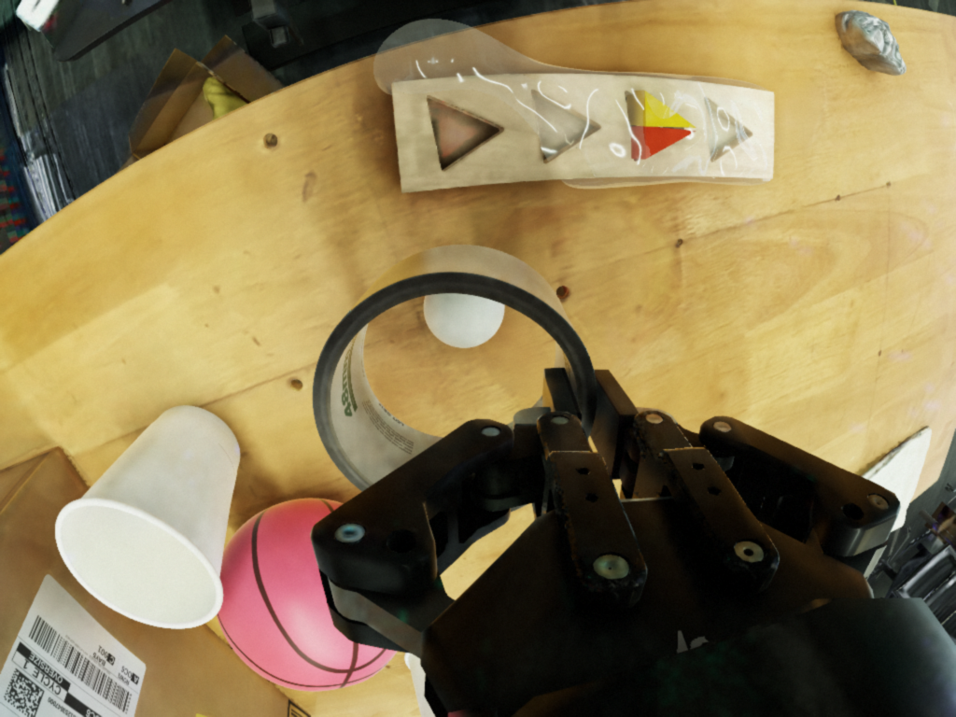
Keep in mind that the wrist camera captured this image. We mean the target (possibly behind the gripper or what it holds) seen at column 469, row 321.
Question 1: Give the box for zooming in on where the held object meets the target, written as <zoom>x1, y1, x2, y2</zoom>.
<zoom>310, 190, 650, 530</zoom>
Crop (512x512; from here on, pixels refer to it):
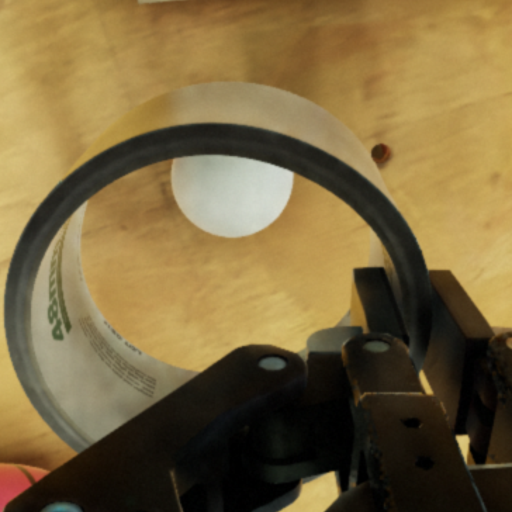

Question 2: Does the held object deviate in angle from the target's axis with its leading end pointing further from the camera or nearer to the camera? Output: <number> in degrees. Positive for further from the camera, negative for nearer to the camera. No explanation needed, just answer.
6

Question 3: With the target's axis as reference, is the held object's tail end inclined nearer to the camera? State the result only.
yes

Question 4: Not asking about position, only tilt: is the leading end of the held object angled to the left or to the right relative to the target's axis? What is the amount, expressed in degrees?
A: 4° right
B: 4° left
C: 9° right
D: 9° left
C

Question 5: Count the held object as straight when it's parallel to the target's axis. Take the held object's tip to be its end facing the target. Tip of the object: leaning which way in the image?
Right
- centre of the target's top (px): [240, 196]
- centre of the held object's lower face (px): [221, 247]
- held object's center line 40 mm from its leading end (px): [211, 315]
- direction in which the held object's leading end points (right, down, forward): [0.02, -0.38, 0.92]
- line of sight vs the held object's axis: 22°
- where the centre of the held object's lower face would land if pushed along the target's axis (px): [209, 207]
